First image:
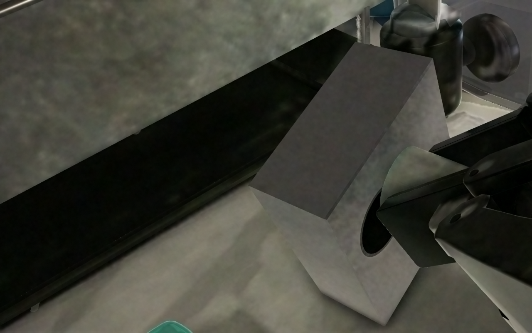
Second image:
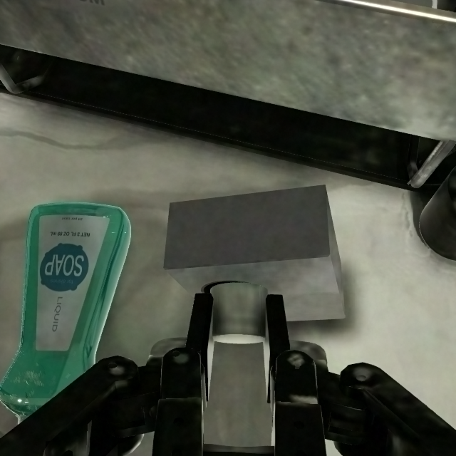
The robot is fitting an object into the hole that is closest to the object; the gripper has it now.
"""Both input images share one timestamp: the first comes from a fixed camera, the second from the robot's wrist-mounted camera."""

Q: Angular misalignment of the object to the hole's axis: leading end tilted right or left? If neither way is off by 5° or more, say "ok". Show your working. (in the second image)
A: Leading end at (239, 290)
10 mm back along its center line: (238, 315)
If it were straight, that would be at (238, 315)
The difference has a component of 0.2 px right
At about 2.6 px/mm, that's 0.2 / 2.6 = 0.1 mm
Its rear end leans asin(0.1 / 10) = 1° that way, so its leading end points left
Final answer: ok

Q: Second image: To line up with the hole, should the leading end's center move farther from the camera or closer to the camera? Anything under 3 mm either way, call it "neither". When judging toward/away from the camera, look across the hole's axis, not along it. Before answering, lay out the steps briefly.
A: The second image: leading end at (239, 290), hole at (231, 291)
The first image: leading end at (399, 180), hole at (383, 218)
Let g be the gap along the axis, d the offset away from the second image's camera, and s the offset to the right in the second image
s ≈ 3.0 mm
In the second image it looks -0.5 mm out along the axis: 0.94 g + 0.33 d = -0.5
In the first image it looks -12.6 mm across the axis (down is positive): 0.62 d - 0.78 s = -12.6
Solving: g = 5.3 mm, d = -16.5 mm
Final answer: Farther

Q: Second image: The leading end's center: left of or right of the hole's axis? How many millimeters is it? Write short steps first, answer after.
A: Leading end at (239, 290), hole at (231, 291)
Gap along the axis ≈ 5.2 mm
Pushed straight in, it lands at (239, 277)
Its miss has a component of 7.3 px right
Scale that way ≈ 2.42 px/mm
Offset = 7.3 / 2.42 = 3.0 mm
Final answer: 3.0 mm right

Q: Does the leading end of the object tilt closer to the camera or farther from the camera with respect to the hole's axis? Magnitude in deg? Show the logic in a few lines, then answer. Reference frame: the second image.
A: If it were straight, the object would be seen about 70° from end-on
It's seen about 75° from end-on
Its rear end leans 75 - 70 = 5° farther from the camera, so its leading end points closer to the camera
Final answer: 5° closer
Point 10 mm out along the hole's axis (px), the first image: (410, 230)
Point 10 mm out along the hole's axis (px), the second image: (231, 314)
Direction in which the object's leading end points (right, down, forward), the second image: [0.02, -0.92, 0.38]
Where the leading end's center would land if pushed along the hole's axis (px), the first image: (384, 175)
